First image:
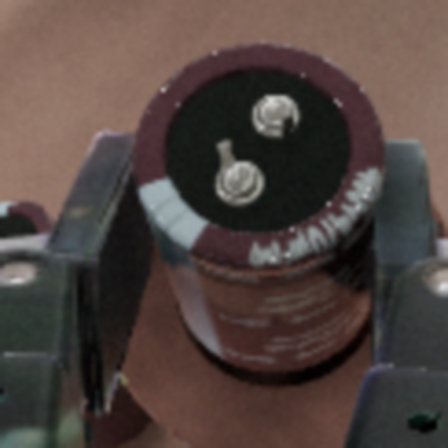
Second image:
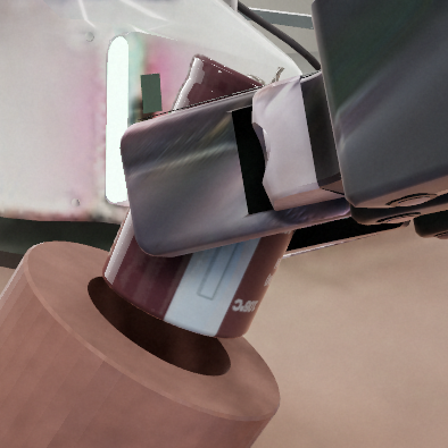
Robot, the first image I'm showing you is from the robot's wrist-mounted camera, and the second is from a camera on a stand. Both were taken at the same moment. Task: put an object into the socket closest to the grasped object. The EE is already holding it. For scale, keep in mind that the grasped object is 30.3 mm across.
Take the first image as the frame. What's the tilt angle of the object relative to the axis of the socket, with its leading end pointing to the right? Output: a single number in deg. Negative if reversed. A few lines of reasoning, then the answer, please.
Leading end at (276, 280)
30 mm back along its center line: (264, 199)
If it were straight, that would be at (266, 235)
The difference has a component of 2.1 px to the left
At about 7.75 px/mm, that's 2.1 / 7.75 = 0.3 mm
Its tail end leans asin(0.3 / 30) = 1° that way, so its leading end points to the right
Answer: +1

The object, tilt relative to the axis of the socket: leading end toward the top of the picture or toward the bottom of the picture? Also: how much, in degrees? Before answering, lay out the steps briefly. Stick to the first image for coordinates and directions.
Leading end at (276, 280)
30 mm back along its center line: (264, 199)
If it were straight, that would be at (266, 235)
The difference has a component of 36.6 px toward the top of the picture
At about 7.43 px/mm, that's 36.6 / 7.43 = 4.9 mm
Its tail end leans asin(4.9 / 30) = 9° that way, so its leading end points toward the bottom of the picture
Answer: down, 9°

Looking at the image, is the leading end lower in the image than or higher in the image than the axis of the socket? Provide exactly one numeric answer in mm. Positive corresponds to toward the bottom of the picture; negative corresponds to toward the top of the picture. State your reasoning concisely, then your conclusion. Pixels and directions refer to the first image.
Leading end at (276, 280), socket at (277, 287)
Gap along the axis ≈ 5.1 mm
Pushed straight in, it lands at (277, 286)
Its miss has a component of 0.7 px toward the top of the picture
Scale that way ≈ 6.18 px/mm
Offset = 0.7 / 6.18 = 0.1 mm
Answer: -0.1
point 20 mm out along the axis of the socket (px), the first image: (272, 260)
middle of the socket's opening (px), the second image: (161, 324)
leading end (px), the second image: (174, 304)
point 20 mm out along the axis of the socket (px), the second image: (216, 242)
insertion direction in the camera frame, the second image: [-0.57, 0.79, 0.22]
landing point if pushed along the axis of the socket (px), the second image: (161, 324)

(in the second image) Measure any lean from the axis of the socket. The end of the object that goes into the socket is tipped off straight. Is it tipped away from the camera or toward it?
toward

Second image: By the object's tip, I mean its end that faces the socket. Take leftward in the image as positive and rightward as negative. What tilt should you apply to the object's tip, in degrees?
9°

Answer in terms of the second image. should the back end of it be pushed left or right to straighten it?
right
